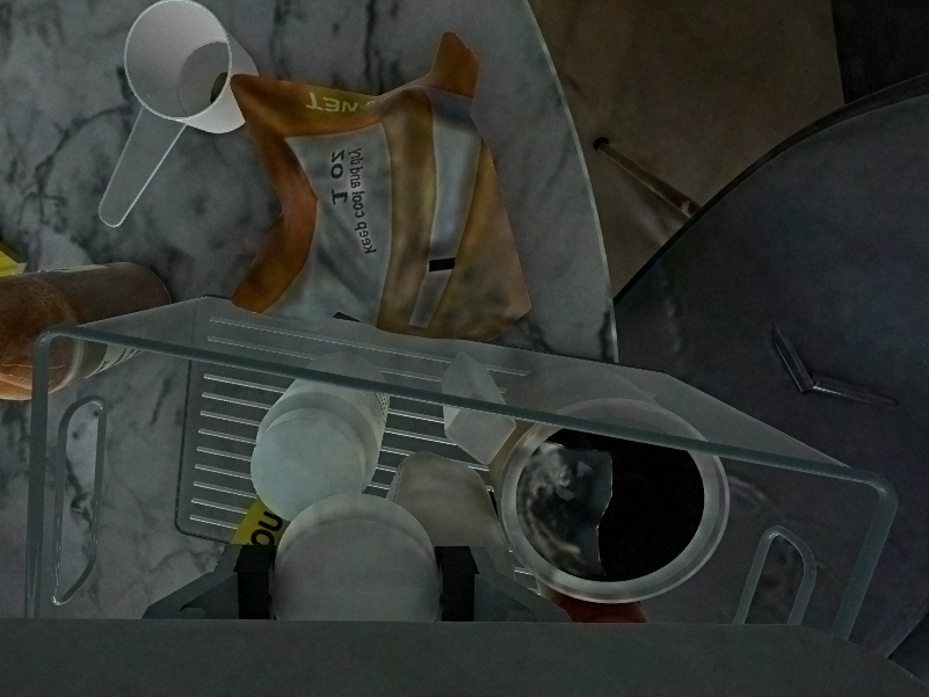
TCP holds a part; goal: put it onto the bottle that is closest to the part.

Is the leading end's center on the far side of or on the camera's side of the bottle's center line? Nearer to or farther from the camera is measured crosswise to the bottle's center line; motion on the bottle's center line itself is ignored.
far side

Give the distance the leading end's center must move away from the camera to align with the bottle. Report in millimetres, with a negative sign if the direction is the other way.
-4
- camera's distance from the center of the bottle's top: 20.8 cm
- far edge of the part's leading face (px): x=331, y=631
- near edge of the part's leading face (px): x=380, y=496
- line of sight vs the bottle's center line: 27°
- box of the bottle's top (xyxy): [250, 418, 361, 525]

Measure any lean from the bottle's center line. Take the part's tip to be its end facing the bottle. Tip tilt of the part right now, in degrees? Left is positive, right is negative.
+7°

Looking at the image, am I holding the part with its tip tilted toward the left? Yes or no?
Yes

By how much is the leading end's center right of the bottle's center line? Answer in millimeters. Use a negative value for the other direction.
+25

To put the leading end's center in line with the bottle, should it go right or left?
left
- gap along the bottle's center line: 36 mm
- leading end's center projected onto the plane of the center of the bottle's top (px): x=367, y=507
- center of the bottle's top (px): x=305, y=473
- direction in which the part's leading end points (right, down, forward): [0.01, -0.20, 0.98]
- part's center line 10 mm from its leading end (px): x=355, y=587
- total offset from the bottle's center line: 25 mm
